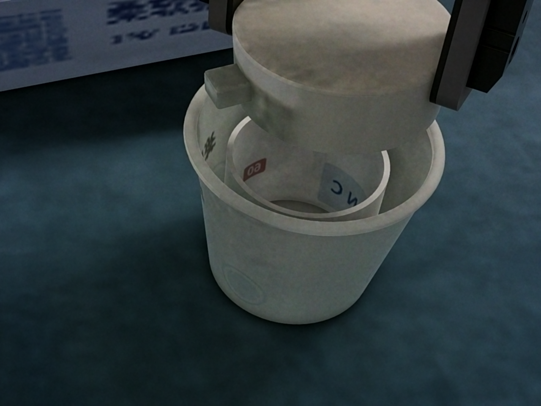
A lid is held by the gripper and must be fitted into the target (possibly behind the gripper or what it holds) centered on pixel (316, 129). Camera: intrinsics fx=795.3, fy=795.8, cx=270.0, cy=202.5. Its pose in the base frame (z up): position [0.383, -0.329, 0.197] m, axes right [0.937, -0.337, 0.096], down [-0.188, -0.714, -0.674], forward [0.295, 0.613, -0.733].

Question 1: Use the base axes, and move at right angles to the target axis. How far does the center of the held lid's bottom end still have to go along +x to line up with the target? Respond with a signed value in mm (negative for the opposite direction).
-1.0

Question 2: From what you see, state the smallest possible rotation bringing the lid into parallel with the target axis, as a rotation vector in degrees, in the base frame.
[3, 3, 0]

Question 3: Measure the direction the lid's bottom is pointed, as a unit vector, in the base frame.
[0.05, -0.05, -1.00]

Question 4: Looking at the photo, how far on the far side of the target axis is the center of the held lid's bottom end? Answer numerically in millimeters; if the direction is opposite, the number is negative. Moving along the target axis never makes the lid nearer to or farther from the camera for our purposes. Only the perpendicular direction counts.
-4.3

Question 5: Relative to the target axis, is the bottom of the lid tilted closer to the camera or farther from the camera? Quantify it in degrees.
1° closer

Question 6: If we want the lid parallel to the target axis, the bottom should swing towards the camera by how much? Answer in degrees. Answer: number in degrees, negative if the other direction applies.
-1

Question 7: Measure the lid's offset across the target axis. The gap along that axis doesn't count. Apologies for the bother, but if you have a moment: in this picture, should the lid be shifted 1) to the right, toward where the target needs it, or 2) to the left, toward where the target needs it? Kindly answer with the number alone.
2

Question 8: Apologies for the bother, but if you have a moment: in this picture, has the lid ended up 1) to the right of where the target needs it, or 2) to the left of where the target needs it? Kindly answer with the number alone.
1

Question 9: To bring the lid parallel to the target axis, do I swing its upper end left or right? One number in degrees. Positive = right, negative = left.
4

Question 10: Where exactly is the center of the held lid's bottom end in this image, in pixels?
[338, 86]

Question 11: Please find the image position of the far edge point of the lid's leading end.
[348, 30]

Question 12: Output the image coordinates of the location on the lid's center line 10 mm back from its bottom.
[341, 54]

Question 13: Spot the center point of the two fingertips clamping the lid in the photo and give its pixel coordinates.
[344, 42]

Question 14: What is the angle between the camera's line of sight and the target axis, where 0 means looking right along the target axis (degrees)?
49

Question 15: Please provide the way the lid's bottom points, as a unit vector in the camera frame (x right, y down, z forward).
[-0.03, 0.70, 0.71]

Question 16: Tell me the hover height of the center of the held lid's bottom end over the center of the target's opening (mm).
19.7

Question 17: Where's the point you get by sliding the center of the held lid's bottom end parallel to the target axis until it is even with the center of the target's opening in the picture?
[326, 142]
